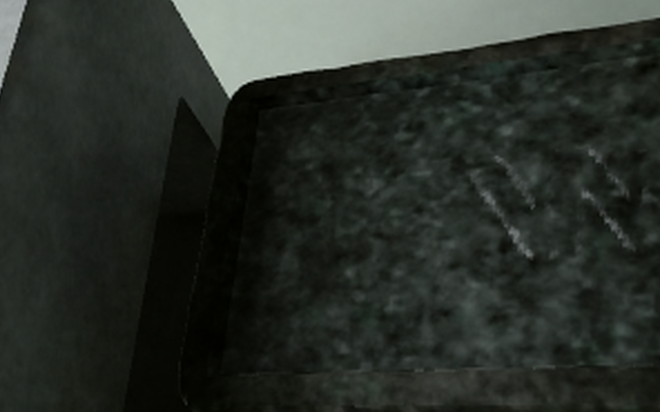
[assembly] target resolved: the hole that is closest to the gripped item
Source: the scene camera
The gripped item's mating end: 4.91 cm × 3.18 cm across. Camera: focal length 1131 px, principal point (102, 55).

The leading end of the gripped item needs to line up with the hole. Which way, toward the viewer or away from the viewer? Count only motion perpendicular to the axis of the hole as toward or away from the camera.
away
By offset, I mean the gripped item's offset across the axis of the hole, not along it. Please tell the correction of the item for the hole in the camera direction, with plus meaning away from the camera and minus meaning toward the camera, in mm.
+5 mm
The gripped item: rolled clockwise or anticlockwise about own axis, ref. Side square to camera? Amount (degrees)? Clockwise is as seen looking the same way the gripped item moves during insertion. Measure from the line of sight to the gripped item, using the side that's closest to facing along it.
clockwise, 31 degrees
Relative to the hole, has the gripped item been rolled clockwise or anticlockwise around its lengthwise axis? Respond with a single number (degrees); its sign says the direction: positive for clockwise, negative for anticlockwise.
3
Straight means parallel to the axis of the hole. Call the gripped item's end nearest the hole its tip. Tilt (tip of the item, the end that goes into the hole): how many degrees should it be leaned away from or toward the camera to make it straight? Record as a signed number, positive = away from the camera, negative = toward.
-2°
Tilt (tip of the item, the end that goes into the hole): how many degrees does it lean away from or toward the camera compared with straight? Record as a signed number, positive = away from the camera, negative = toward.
2°
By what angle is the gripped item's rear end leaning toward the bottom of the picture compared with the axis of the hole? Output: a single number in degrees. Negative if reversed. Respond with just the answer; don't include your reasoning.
-1
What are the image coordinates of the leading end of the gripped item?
(244, 291)
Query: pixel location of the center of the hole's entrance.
(198, 300)
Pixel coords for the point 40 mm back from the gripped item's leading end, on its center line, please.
(558, 271)
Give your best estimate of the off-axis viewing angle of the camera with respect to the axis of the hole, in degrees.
68 degrees
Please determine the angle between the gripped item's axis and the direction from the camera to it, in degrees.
67 degrees
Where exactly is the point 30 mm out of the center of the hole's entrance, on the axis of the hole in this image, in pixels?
(411, 293)
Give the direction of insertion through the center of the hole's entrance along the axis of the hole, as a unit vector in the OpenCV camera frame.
[-0.89, 0.13, 0.44]
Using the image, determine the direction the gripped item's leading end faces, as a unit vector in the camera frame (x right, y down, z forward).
[-0.87, 0.16, 0.47]
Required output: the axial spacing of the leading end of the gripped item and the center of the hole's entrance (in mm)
9 mm
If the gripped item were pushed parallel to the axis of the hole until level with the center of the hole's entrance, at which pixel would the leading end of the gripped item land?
(184, 293)
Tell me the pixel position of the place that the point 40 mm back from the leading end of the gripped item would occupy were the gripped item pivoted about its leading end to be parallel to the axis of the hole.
(561, 278)
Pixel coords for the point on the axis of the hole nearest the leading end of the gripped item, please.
(257, 298)
